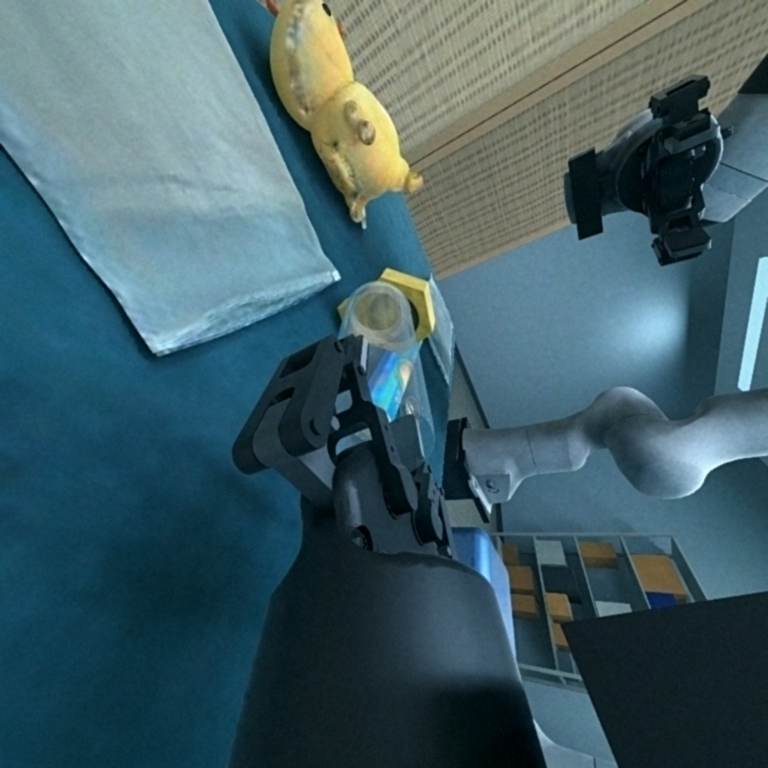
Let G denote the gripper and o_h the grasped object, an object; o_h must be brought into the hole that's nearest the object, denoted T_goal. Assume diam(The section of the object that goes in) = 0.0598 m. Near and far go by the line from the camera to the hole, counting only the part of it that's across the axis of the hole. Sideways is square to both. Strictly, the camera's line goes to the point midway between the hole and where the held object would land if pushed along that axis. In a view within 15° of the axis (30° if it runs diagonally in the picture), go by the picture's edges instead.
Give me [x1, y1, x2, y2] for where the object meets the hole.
[250, 210, 450, 410]
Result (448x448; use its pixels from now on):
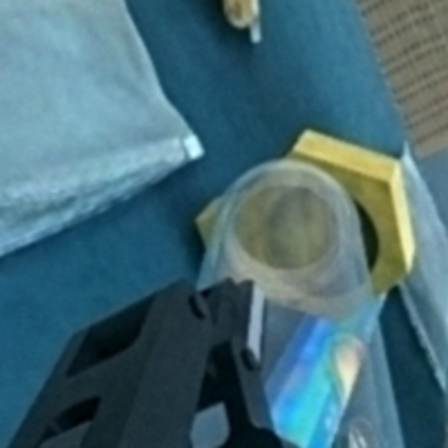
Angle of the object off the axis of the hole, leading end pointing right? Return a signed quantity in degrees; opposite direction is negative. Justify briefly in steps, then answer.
Leading end at (287, 218)
50 mm back along its center line: (285, 265)
If it were straight, that would be at (257, 265)
The difference has a component of 24.8 px right
At about 2.39 px/mm, that's 24.8 / 2.39 = 10.4 mm
Its rear end leans asin(10.4 / 50) = 12° that way, so its leading end points left
=> -12
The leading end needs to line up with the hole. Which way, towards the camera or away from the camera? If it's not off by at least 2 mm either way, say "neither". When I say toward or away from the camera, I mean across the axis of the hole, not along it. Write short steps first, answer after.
Leading end at (287, 218), hole at (318, 244)
Gap along the axis ≈ 6.8 mm
Pushed straight in, it lands at (290, 213)
Its miss has a component of 12.4 px towards the camera
Scale that way ≈ 1.83 px/mm
Offset = 12.4 / 1.83 = 6.8 mm
=> Away
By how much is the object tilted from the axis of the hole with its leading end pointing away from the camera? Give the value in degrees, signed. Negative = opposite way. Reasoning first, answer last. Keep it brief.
Leading end at (287, 218)
50 mm back along its center line: (285, 265)
If it were straight, that would be at (257, 265)
The difference has a component of 12.4 px towards the camera
At about 2.05 px/mm, that's 12.4 / 2.05 = 6.0 mm
Its rear end leans asin(6.0 / 50) = 7° that way, so its leading end points away from the camera
=> 7
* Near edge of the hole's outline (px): (347, 194)
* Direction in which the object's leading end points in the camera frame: [-0.01, -0.61, 0.79]
